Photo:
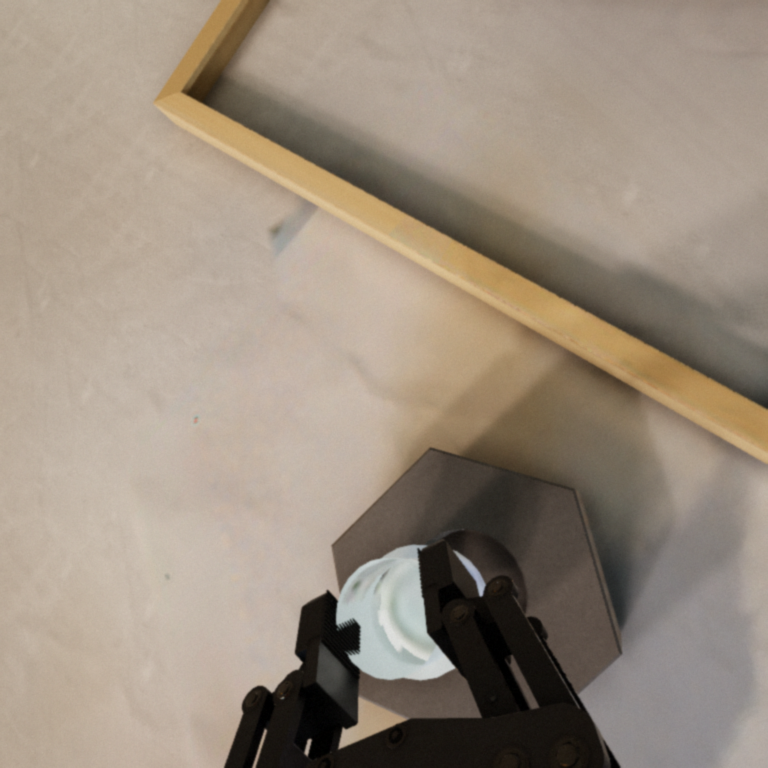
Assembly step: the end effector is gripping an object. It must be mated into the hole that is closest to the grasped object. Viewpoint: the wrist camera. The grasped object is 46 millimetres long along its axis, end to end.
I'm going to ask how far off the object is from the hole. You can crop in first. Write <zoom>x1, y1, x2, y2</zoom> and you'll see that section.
<zoom>300, 440, 600, 740</zoom>
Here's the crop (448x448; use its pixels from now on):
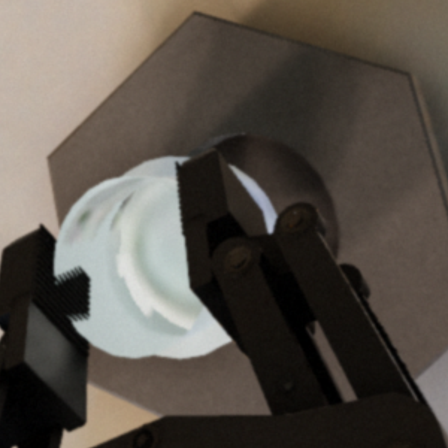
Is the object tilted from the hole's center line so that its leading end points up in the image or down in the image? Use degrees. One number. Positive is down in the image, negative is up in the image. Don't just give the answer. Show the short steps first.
Leading end at [202, 248]
30 mm back along its center line: [158, 261]
If it were straight, that would be at [161, 266]
The difference has a component of 5.2 px up in the image
At about 5.58 px/mm, that's 5.2 / 5.58 = 0.9 mm
Its back end leans asin(0.9 / 30) = 2° that way, so its leading end points down in the image
Answer: 2
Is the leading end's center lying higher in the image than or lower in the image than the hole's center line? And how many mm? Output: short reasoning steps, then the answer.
Leading end at [202, 248], hole at [244, 231]
Gap along the axis ≈ 8.2 mm
Pushed straight in, it lands at [211, 244]
Its miss has a component of 13.8 px down in the image
Scale that way ≈ 4.67 px/mm
Offset = 13.8 / 4.67 = 3.0 mm
Answer: Lower, 3.0 mm
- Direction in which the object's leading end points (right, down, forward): [0.35, 0.23, 0.91]
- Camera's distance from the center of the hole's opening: 22.7 cm
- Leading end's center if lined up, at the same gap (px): [235, 235]
